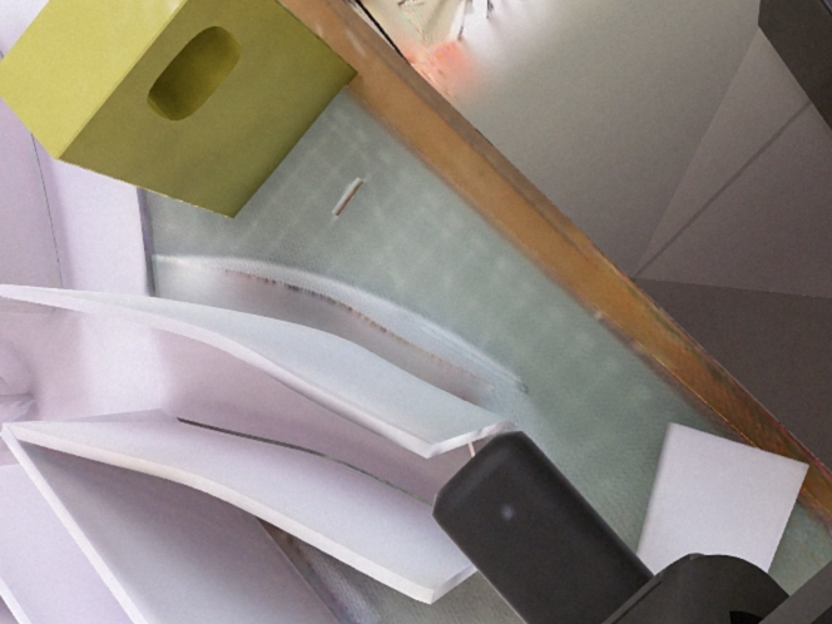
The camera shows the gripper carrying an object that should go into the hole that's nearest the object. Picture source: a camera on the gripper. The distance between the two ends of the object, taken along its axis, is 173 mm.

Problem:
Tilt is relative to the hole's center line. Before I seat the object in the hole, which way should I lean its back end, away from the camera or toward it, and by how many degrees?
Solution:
Toward the camera, by 3 degrees.

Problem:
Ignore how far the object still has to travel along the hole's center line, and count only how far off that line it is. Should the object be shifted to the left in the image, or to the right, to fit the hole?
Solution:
It should be shifted to the right.

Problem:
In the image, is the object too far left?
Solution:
Yes

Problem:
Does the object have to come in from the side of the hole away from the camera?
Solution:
No
